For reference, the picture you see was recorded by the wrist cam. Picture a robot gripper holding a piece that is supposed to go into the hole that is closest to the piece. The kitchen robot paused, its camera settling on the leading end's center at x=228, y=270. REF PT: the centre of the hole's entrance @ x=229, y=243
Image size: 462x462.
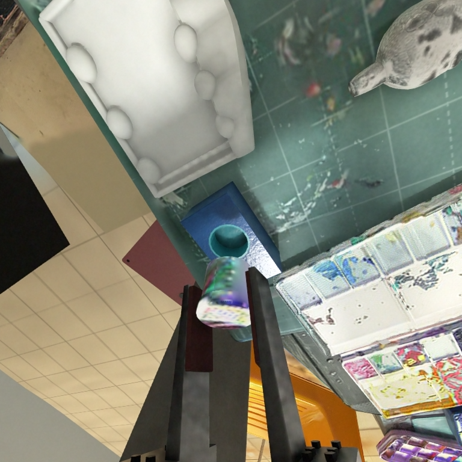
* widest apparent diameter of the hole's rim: 38 px
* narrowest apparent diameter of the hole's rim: 32 px
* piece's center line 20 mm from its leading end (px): x=227, y=298
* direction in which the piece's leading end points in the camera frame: [0.03, -0.70, 0.72]
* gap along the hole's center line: 44.4 mm
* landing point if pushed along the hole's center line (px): x=236, y=237
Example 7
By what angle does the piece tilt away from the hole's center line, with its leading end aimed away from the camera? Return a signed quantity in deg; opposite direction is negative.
-16
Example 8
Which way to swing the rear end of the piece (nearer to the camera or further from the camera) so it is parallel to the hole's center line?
nearer
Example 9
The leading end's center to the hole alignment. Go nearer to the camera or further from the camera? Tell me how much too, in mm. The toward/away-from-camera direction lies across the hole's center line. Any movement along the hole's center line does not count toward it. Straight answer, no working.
6.9 mm further
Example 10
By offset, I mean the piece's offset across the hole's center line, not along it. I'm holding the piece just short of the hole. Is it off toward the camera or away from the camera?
It's off toward the camera.
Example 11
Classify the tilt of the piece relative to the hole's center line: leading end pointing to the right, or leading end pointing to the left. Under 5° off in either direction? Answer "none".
left
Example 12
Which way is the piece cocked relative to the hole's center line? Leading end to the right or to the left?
left
